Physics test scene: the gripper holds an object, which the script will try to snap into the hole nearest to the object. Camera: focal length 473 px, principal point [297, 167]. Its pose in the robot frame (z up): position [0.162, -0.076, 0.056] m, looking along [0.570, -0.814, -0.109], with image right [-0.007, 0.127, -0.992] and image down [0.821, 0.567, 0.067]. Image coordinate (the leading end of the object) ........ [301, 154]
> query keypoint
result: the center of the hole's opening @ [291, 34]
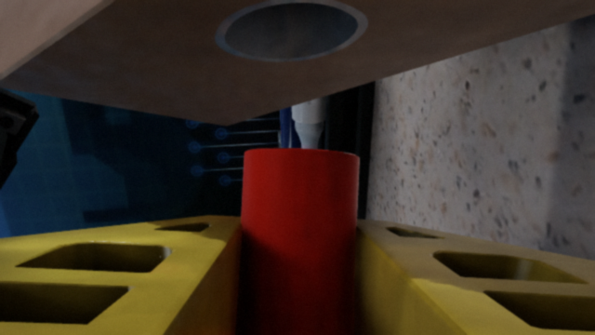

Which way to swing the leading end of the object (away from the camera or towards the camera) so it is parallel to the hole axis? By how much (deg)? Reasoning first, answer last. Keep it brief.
Leading end at [301, 154]
20 mm back along its center line: [294, 304]
If it were straight, that would be at [314, 306]
The difference has a component of 1.5 px away from the camera
At about 1.13 px/mm, that's 1.5 / 1.13 = 1.3 mm
Its back end leans asin(1.3 / 20) = 4° that way, so its leading end points towards the camera
=> away, 4°
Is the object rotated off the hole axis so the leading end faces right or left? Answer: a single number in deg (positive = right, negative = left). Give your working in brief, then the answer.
Leading end at [301, 154]
20 mm back along its center line: [294, 304]
If it were straight, that would be at [314, 306]
The difference has a component of 20.0 px left
At about 7.63 px/mm, that's 20.0 / 7.63 = 2.6 mm
Its back end leans asin(2.6 / 20) = 7° that way, so its leading end points right
=> +7
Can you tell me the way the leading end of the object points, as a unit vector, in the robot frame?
[-0.78, -0.62, -0.12]
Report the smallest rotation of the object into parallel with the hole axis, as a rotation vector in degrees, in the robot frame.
[-5, 5, 5]
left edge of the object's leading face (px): [244, 151]
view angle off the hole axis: 66°
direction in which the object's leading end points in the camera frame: [0.05, -1.00, 0.07]
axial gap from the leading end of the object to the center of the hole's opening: 16.9 mm
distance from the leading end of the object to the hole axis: 0.6 mm
